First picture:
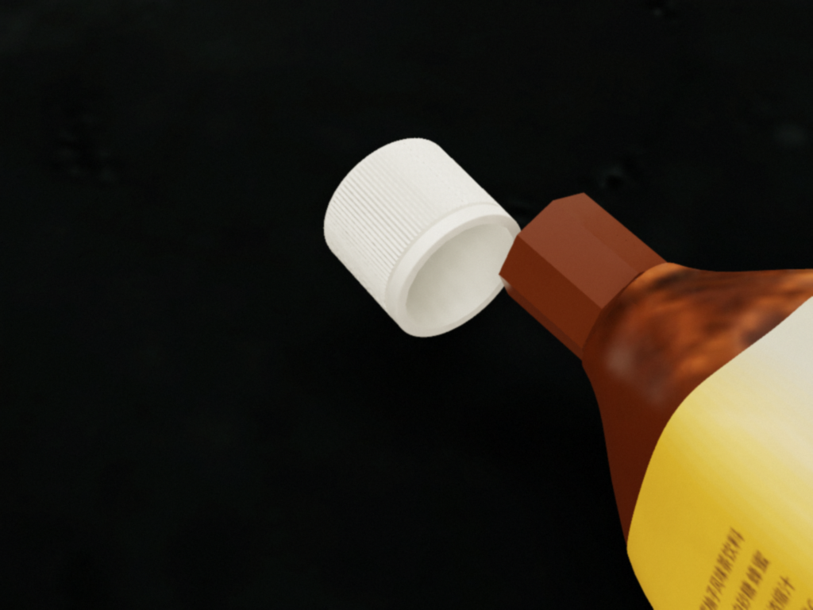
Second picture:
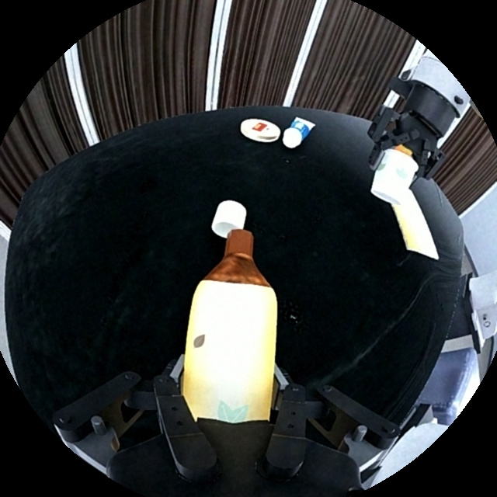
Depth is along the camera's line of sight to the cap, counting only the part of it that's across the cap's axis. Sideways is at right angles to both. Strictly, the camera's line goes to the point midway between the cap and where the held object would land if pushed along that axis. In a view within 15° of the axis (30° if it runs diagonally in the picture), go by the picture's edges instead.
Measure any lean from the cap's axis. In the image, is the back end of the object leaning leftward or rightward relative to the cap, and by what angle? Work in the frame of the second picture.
Rightward, 6°
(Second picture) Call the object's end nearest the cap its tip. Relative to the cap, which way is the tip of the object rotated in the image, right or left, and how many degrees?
Left, 6 degrees
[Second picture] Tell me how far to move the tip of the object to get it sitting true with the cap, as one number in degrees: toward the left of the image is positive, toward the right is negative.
-6°
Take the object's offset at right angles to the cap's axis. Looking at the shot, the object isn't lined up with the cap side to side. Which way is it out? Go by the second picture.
Right
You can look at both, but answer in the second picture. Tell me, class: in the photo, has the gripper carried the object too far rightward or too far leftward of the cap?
It has carried it too far rightward.
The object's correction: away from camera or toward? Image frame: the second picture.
Away from the camera.
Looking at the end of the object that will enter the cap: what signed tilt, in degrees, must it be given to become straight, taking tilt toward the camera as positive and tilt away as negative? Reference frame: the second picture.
-2°
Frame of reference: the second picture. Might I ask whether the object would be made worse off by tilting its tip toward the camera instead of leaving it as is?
Yes
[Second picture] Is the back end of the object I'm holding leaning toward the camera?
No.
